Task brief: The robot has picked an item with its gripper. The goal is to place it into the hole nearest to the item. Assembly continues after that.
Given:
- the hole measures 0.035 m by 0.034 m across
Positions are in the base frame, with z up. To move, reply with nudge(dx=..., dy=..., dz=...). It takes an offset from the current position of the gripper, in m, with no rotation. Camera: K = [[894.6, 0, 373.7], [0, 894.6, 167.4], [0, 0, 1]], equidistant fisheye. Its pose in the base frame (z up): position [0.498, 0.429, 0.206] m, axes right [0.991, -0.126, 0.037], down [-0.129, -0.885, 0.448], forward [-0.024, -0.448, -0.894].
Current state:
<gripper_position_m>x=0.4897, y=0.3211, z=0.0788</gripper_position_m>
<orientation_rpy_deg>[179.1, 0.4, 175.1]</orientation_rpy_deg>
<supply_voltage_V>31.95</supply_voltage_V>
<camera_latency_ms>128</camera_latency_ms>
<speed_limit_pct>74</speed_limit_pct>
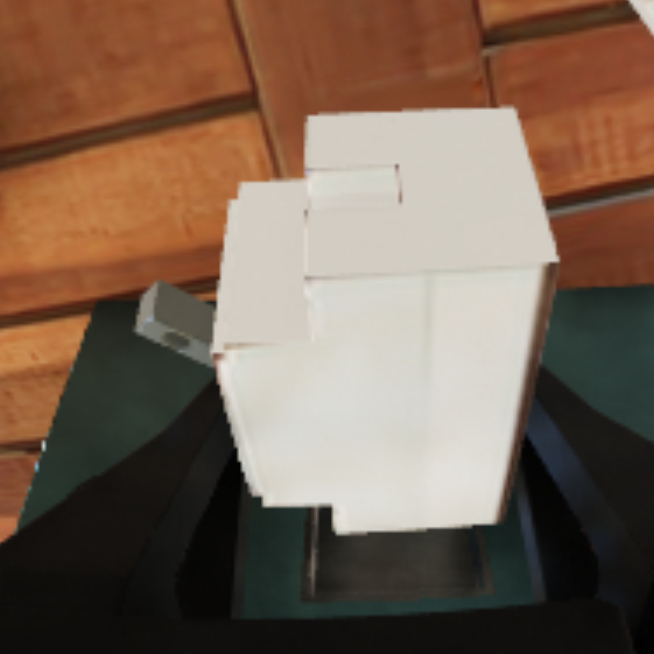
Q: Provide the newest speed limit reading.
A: 74%
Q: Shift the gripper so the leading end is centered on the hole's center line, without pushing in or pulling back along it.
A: nudge(dx=-0.0048, dy=0.0006, dz=0.0110)
